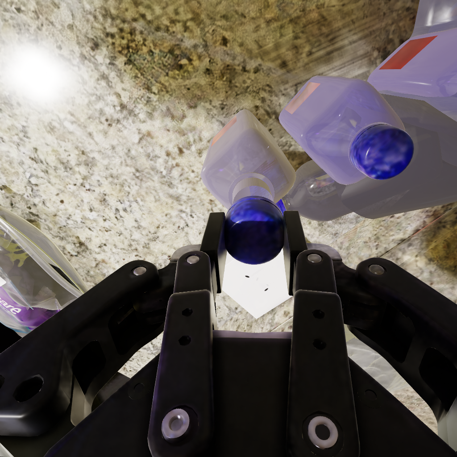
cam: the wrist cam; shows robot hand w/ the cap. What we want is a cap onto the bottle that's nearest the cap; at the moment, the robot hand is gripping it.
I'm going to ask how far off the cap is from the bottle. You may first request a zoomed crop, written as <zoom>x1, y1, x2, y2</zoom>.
<zoom>210, 130, 330, 250</zoom>
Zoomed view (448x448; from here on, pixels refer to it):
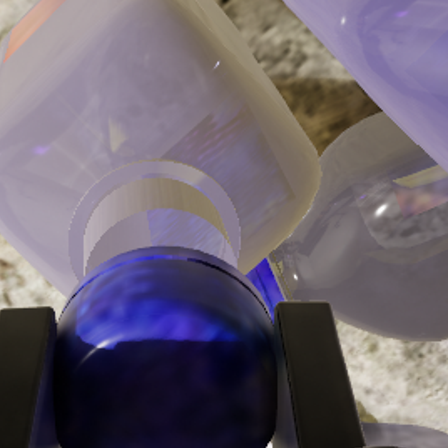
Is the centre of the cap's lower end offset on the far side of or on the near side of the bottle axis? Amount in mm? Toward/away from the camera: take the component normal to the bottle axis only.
5 mm to the near side
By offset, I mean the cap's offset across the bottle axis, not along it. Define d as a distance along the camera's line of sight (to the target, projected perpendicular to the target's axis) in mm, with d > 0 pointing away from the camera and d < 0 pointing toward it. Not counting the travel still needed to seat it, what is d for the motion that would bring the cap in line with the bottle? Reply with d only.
5
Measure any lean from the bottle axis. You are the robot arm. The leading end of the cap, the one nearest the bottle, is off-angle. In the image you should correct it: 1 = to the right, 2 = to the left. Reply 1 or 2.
2
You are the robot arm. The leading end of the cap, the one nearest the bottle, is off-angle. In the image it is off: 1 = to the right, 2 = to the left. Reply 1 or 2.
1
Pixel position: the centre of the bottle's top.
(160, 281)
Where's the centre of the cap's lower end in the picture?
(164, 345)
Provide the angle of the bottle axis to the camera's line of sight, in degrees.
24.6
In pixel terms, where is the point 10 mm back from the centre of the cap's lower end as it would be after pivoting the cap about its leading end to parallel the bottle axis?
(170, 379)
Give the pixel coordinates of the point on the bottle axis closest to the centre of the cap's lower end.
(178, 375)
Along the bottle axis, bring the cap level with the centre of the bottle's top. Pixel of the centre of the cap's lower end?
(148, 253)
